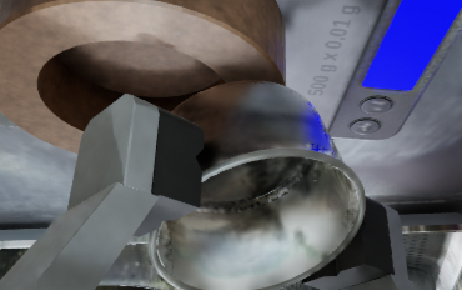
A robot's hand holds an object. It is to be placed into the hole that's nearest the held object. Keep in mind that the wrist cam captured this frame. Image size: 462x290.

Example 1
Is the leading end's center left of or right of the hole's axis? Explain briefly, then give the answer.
Leading end at (235, 147), hole at (136, 99)
Gap along the axis ≈ 10.6 mm
Pushed straight in, it lands at (237, 105)
Its miss has a component of 100.7 px right
Scale that way ≈ 4.45 px/mm
Offset = 100.7 / 4.45 = 22.6 mm
Final answer: Right
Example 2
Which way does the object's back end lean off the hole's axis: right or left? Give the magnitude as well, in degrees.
Right, 12°
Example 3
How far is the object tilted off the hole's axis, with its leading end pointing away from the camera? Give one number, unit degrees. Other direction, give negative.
18
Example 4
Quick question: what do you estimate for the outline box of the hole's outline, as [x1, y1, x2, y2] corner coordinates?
[37, 40, 232, 145]
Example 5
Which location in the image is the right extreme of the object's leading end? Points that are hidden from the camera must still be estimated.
(318, 141)
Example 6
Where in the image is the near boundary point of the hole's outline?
(134, 41)
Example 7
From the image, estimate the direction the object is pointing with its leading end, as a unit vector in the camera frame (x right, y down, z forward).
[-0.26, -0.63, 0.74]
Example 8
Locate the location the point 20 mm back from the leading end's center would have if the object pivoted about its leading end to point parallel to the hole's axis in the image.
(232, 234)
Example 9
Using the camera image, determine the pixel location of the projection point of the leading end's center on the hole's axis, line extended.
(131, 140)
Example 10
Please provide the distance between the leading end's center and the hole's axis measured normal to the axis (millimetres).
22.7 mm
